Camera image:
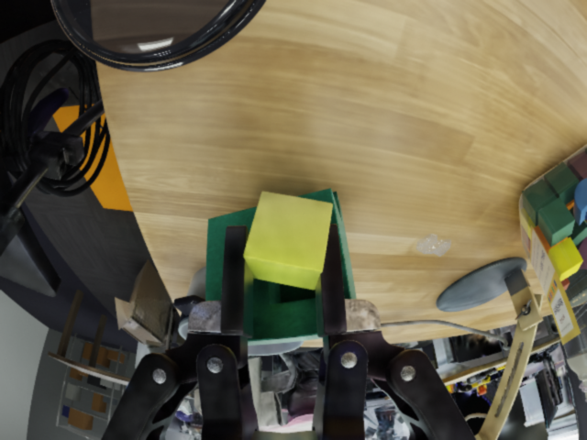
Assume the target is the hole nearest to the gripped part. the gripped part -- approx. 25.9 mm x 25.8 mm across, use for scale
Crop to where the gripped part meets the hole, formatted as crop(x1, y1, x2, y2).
crop(210, 170, 350, 310)
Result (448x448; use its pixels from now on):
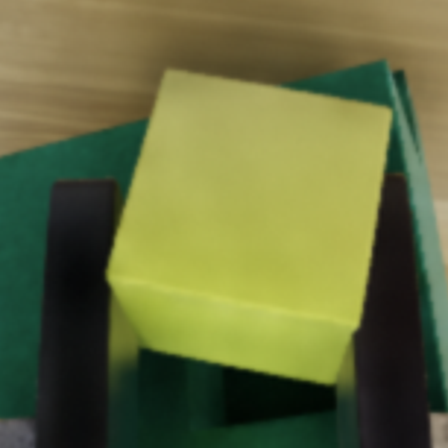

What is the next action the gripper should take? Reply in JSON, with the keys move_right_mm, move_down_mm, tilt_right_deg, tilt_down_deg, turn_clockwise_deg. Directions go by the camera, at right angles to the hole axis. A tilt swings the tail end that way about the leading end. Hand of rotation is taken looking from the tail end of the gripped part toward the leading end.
{"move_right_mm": 0.6, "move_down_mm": 4.7, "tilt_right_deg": -18, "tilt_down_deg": 1, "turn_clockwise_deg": -17}

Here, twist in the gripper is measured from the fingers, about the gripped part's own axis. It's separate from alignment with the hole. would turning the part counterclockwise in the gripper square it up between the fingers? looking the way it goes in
yes

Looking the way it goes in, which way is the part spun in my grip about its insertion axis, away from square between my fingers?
Clockwise

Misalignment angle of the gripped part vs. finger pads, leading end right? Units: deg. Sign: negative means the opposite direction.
-1

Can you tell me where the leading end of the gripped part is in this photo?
(254, 274)

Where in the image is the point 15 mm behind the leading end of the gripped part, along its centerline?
(254, 229)

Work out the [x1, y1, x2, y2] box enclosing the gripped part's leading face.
[135, 171, 365, 386]

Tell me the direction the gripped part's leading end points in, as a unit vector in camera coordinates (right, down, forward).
[-0.02, 0.46, 0.89]

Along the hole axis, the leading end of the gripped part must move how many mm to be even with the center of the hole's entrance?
8 mm

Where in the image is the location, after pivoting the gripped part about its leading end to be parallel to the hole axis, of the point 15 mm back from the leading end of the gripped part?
(214, 234)

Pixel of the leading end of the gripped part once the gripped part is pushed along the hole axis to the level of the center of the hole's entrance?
(270, 291)
